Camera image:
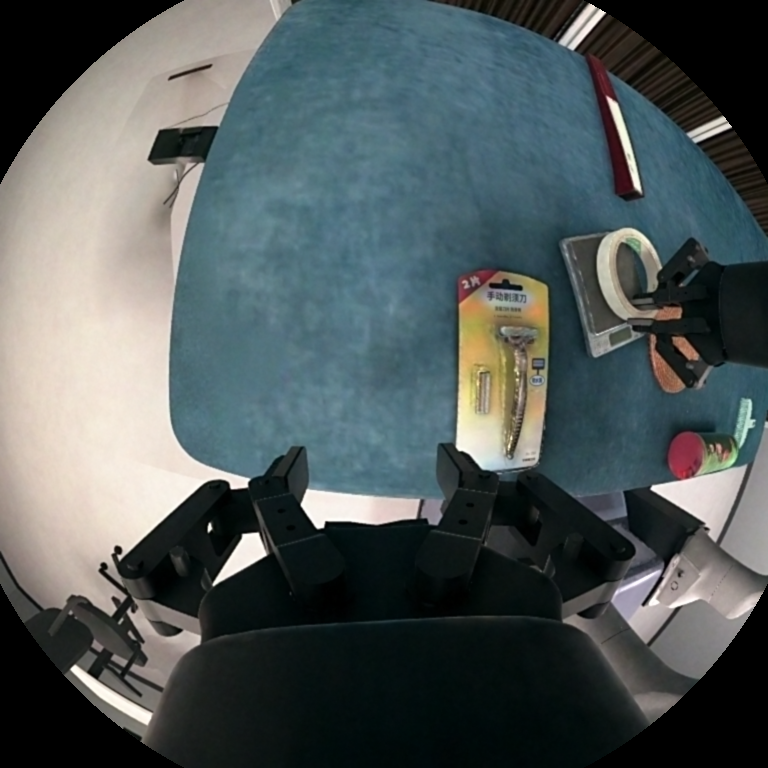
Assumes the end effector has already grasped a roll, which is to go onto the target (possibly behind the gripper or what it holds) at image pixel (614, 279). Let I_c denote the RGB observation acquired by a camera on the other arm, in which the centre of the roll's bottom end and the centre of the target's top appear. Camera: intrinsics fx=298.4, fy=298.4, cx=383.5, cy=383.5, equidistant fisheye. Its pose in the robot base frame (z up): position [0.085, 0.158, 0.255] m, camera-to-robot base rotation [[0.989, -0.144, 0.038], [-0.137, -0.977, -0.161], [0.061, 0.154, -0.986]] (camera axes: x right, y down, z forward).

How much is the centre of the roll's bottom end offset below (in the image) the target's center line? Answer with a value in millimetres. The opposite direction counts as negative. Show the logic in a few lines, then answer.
Leading end at [627, 275], target at [614, 279]
Gap along the axis ≈ 5.2 mm
Pushed straight on, it lands at [623, 276]
Its miss has a component of 1.8 px up in the image
Scale that way ≈ 0.92 px/mm
Offset = 1.8 / 0.92 = 2.0 mm
=> -2.0
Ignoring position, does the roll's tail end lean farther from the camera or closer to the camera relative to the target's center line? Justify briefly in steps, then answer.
Leading end at [627, 275]
10 mm back along its center line: [633, 274]
If it were straight, that would be at [633, 274]
The difference has a component of 0.2 px closer to the camera
At about 0.5 px/mm, that's 0.2 / 0.5 = 0.4 mm
Its tail end leans asin(0.4 / 10) = 2° that way, so its leading end points farther from the camera
=> Closer
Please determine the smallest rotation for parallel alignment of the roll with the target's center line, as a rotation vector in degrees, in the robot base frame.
[0, 2, 0]
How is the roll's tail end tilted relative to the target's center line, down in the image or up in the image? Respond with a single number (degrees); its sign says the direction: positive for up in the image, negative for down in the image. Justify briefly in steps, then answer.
Leading end at [627, 275]
10 mm back along its center line: [633, 274]
If it were straight, that would be at [633, 274]
The difference has a component of 0.0 px up in the image
At about 0.94 px/mm, that's 0.0 / 0.94 = 0.0 mm
Its tail end leans asin(0.0 / 10) = 0° that way
=> 0
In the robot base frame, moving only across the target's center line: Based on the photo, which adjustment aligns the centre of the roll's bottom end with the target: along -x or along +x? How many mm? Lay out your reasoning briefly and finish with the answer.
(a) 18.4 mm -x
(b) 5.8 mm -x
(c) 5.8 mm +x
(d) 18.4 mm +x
Move down in the image ≈ 2.0 mm, along [0.14, -0.99, 0.00]
Move farther from the camera ≈ -18.9 mm, along [0.99, 0.14, 0.00]
x: 2.0 × 0.14 + -18.9 × 0.99 = -18.4 mm
=> a
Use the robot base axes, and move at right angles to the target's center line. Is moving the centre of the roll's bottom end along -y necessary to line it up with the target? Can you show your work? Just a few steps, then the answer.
Move down in the image ≈ 2.0 mm, along [0.14, -0.99, 0.00]
Move farther from the camera ≈ -18.9 mm, along [0.99, 0.14, 0.00]
y: 2.0 × -0.99 + -18.9 × 0.14 = -4.6 mm
=> Yes
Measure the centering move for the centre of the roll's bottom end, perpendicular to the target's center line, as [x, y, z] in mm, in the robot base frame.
[-18.5, -4.6, 0.0]
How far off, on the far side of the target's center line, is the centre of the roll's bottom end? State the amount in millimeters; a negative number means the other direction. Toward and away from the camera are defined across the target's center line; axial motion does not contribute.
18.9
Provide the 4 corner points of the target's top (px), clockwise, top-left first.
[569, 240], [626, 232], [648, 314], [595, 336]
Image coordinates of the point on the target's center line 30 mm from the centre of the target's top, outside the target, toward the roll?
[634, 276]
